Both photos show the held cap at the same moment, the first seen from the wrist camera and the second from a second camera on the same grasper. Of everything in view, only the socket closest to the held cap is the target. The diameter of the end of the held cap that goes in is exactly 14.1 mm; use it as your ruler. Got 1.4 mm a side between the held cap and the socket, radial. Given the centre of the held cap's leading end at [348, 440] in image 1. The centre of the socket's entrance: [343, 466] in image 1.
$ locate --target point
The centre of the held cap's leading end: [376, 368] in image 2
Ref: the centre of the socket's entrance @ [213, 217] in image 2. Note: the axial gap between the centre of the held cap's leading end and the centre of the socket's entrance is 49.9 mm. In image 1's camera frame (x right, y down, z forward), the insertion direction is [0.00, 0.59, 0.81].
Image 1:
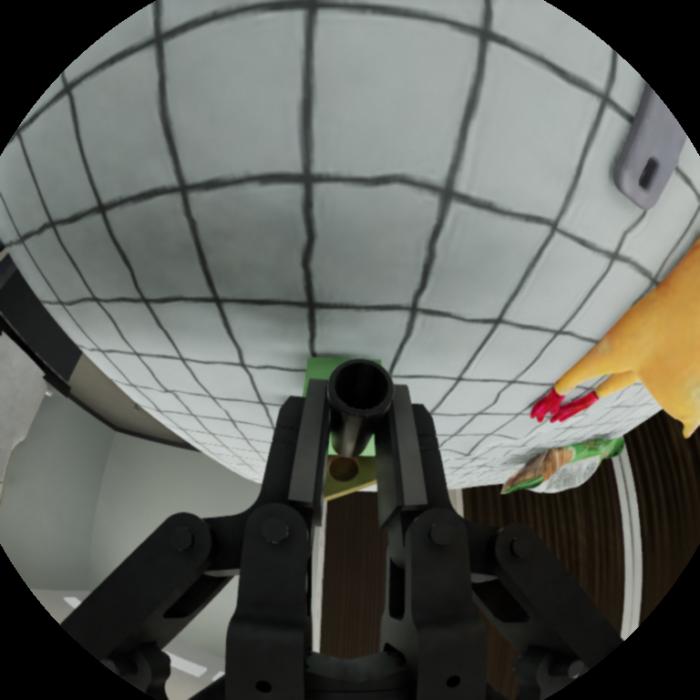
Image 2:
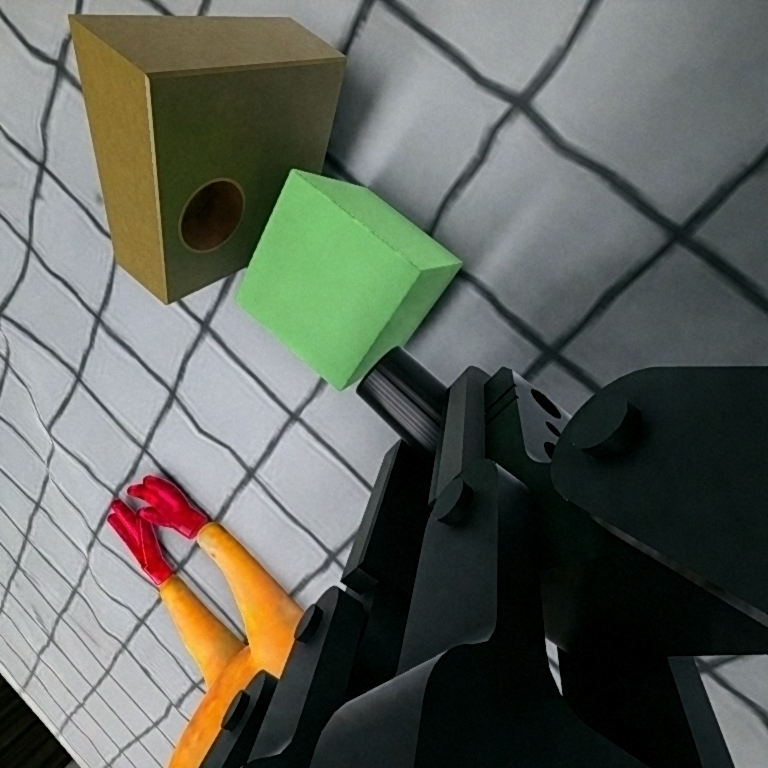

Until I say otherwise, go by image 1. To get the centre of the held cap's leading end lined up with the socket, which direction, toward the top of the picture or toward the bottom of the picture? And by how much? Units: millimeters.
Up, 1 mm
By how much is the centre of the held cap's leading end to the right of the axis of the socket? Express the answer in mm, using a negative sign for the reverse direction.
3
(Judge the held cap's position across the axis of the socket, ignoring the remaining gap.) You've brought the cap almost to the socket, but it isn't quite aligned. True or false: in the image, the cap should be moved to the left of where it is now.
True
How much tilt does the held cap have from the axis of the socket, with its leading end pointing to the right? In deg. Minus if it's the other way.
-4.3
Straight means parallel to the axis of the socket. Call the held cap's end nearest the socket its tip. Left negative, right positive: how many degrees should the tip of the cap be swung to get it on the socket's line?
4.3°
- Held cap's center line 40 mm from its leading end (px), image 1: [359, 391]
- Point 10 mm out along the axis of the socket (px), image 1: [342, 462]
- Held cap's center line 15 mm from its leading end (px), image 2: [429, 416]
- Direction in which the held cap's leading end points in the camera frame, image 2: [-0.73, -0.68, 0.09]
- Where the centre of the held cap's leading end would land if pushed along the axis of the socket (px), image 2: [207, 230]
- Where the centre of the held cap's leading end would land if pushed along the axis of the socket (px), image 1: [349, 467]
